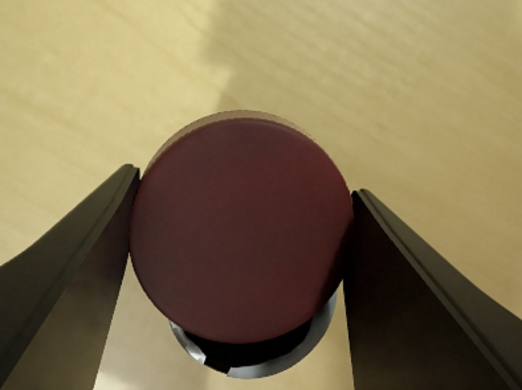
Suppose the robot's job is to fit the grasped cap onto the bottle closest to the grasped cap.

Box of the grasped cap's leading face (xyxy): [134, 110, 343, 317]

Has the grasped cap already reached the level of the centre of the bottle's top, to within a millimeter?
No

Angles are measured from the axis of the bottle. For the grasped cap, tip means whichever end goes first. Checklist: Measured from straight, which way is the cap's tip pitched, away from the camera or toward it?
The tip is pitched 3.9° toward the camera.
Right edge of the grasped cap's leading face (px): (343, 196)

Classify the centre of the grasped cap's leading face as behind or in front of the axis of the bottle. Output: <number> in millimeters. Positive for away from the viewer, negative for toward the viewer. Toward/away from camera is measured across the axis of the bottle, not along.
-18

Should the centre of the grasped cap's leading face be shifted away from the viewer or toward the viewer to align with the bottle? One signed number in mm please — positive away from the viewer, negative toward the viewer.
18
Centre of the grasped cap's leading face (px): (241, 214)
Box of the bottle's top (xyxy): [164, 204, 337, 379]
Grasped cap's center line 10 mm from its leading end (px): (243, 230)
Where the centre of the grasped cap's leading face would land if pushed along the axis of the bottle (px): (239, 205)
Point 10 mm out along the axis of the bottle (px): (255, 309)

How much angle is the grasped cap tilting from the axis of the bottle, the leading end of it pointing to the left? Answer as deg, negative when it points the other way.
0.1
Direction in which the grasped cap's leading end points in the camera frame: [-0.11, -0.03, 0.99]
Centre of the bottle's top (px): (252, 291)
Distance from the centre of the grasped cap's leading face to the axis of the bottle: 18 mm
